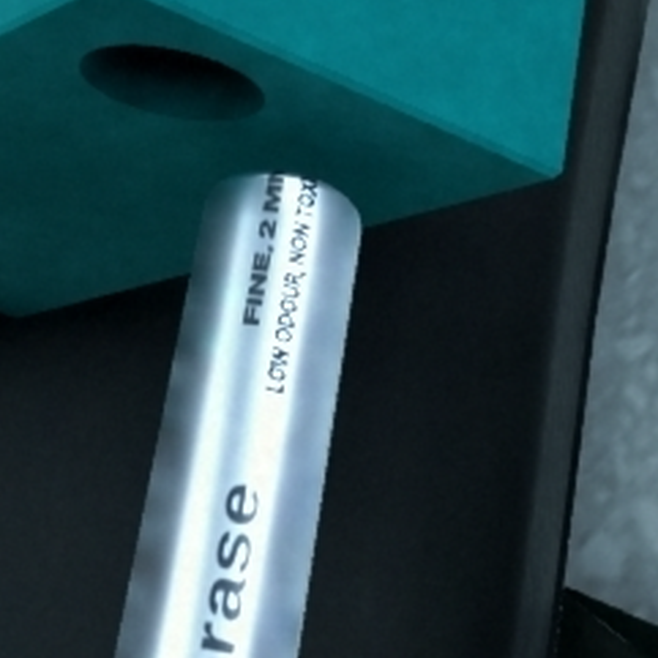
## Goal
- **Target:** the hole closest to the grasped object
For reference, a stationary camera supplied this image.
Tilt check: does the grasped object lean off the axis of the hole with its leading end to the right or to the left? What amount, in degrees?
0 degrees
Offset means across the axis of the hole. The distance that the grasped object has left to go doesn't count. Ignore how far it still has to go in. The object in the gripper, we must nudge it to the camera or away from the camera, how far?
To the camera, 2.8 mm.
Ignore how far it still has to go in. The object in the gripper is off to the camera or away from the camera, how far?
Away from the camera, 2.8 mm.
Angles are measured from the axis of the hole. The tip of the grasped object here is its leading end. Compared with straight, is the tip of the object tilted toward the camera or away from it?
The tip is tilted 11° away from the camera.
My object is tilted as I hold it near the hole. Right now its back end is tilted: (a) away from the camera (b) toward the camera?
b
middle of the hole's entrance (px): (171, 84)
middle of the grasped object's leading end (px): (284, 206)
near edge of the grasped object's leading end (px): (294, 166)
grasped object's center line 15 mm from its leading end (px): (248, 417)
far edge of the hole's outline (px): (167, 116)
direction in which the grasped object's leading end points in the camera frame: [0.16, -0.80, 0.57]
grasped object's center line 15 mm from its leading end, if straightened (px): (242, 431)
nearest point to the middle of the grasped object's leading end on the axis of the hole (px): (154, 166)
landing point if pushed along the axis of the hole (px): (299, 125)
